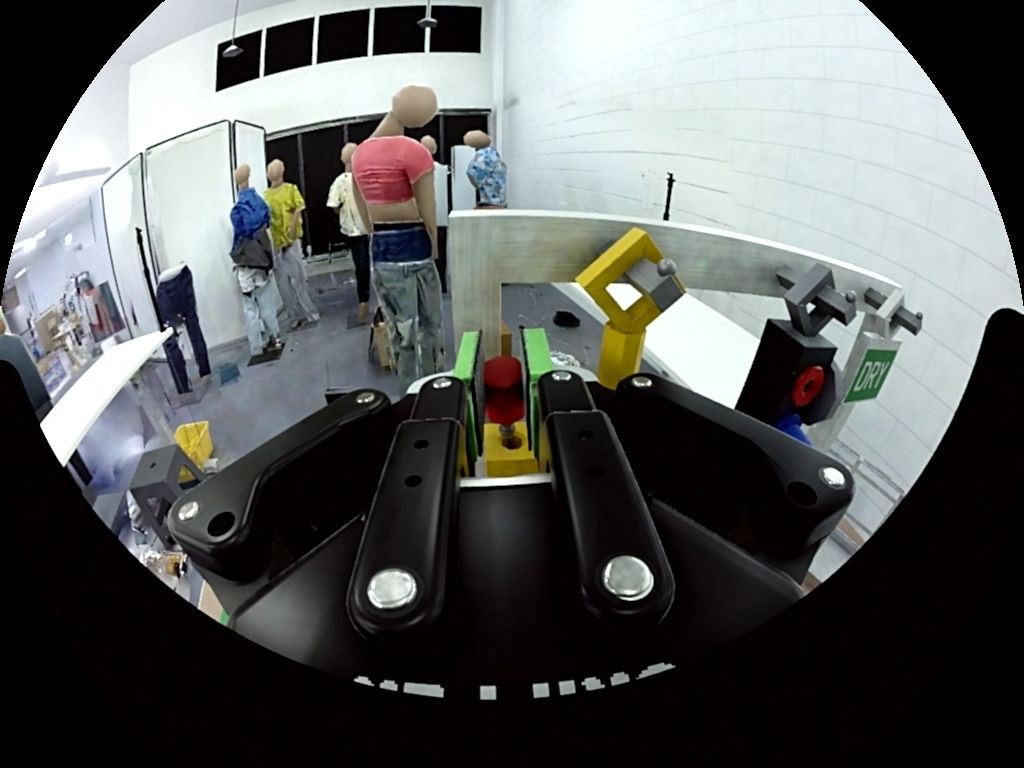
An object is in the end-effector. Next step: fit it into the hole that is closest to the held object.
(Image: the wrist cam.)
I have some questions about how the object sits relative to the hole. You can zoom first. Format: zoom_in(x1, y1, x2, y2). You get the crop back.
zoom_in(440, 370, 560, 490)
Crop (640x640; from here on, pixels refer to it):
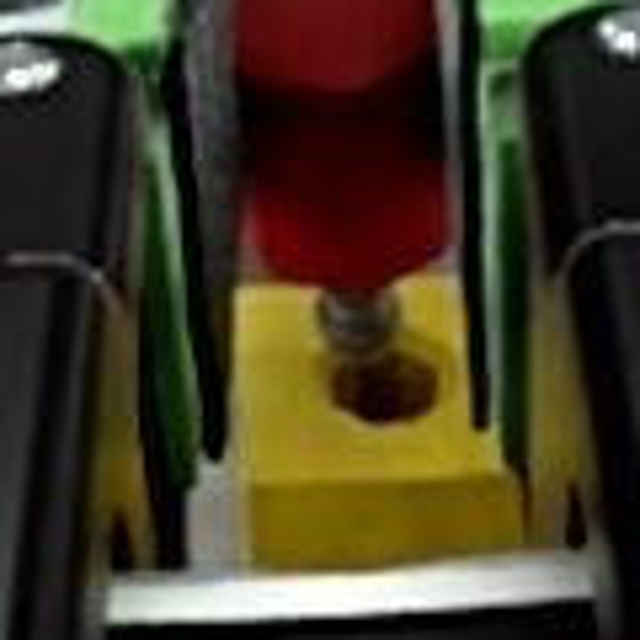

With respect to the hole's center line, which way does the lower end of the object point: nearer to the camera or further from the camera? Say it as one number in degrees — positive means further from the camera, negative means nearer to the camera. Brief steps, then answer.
If it were straight, the object would be seen about 48° from end-on
It's seen about 37° from end-on
Its tail end leans 48 - 37 = 11° nearer to the camera, so its lower end points further from the camera
Answer: 11

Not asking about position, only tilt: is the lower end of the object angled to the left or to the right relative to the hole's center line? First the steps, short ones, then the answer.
Lower end at (362, 350)
30 mm back along its center line: (338, 87)
If it were straight, that would be at (365, 33)
The difference has a component of 25.4 px to the left
At about 14.39 px/mm, that's 25.4 / 14.39 = 1.8 mm
Its tail end leans asin(1.8 / 30) = 3° that way, so its lower end points to the right
Answer: Right

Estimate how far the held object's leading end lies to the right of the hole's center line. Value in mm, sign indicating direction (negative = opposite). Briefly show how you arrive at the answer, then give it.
Lower end at (362, 350), hole at (385, 373)
Gap along the axis ≈ 2.8 mm
Pushed straight in, it lands at (361, 376)
Its miss has a component of 23.9 px to the left
Scale that way ≈ 12.35 px/mm
Offset = 23.9 / 12.35 = 1.9 mm
Answer: -1.9
